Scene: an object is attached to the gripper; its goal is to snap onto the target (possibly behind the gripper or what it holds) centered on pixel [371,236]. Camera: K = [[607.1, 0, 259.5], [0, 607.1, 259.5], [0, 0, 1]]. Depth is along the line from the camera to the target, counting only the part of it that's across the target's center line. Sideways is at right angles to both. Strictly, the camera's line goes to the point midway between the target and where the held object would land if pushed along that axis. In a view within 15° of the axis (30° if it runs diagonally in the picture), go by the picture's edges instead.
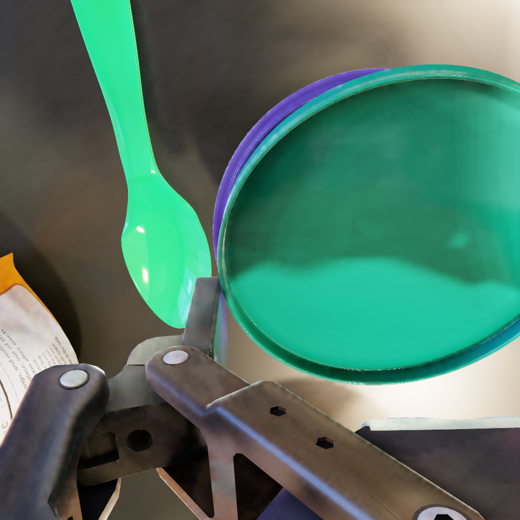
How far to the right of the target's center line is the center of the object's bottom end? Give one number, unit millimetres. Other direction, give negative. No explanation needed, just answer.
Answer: 5
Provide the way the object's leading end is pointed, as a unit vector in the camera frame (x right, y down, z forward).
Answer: [-0.01, -0.58, 0.81]
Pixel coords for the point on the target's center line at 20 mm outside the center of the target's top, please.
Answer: [383, 258]
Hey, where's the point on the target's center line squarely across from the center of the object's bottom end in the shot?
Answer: [381, 254]
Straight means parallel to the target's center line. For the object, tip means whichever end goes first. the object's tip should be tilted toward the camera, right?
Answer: no
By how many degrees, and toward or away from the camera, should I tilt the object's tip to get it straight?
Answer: 16 degrees, away from the camera.
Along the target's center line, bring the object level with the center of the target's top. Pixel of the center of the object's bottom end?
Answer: [386, 223]
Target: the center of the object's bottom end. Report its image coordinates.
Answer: [397, 240]
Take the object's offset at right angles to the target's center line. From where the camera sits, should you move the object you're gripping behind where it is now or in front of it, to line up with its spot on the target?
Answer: Behind
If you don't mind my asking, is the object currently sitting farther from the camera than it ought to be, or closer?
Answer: closer
